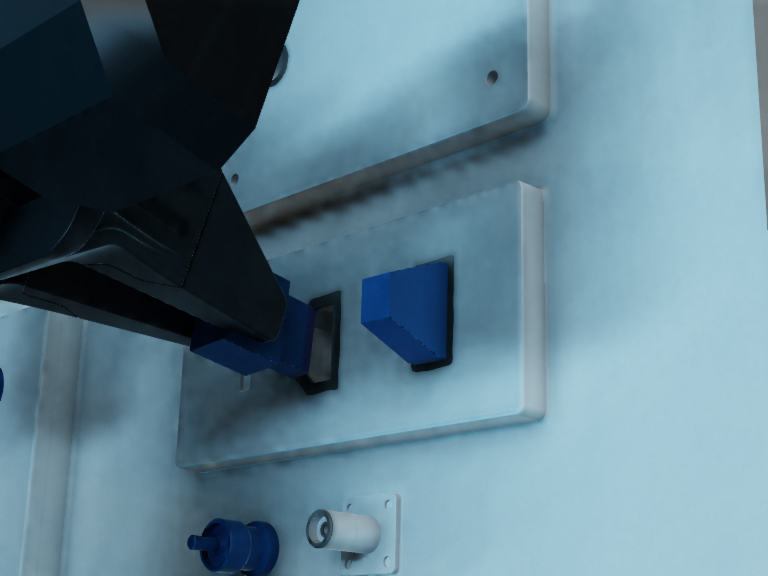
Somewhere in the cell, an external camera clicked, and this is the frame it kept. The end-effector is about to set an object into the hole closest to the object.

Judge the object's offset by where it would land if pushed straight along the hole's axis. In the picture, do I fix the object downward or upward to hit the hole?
Fix it upward in the picture.
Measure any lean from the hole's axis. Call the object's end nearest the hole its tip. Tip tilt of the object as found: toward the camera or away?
As found, the tip is tilted 3° toward the camera.
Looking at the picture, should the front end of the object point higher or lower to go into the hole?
higher
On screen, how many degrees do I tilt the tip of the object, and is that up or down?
9°, up
